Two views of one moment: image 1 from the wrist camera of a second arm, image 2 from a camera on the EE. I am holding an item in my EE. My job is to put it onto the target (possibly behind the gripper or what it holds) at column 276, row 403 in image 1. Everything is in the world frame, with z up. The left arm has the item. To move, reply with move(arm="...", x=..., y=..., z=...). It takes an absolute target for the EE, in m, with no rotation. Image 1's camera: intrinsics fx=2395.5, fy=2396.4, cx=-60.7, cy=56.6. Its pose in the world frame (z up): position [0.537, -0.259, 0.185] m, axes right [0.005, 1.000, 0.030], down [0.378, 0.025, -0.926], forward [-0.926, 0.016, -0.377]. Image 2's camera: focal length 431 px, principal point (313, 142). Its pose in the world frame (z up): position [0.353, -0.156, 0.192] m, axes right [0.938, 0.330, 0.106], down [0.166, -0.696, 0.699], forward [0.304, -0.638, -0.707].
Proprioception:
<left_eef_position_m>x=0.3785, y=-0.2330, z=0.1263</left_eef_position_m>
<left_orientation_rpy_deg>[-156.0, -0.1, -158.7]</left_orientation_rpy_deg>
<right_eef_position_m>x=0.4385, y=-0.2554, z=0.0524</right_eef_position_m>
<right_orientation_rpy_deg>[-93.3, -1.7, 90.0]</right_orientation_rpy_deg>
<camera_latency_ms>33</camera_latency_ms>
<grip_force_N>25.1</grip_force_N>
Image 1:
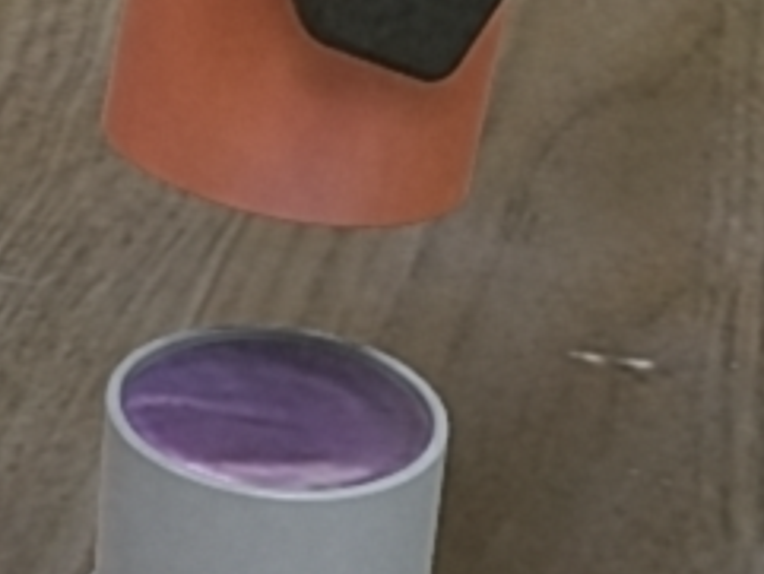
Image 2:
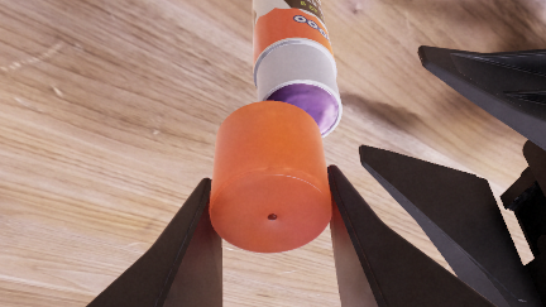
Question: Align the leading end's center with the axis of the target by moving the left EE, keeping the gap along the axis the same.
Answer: move(arm="left", x=0.3884, y=-0.2336, z=0.1263)
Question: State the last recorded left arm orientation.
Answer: [-156.0, -0.1, -158.7]
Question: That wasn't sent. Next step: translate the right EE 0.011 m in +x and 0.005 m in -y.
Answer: move(arm="right", x=0.4495, y=-0.2604, z=0.0524)
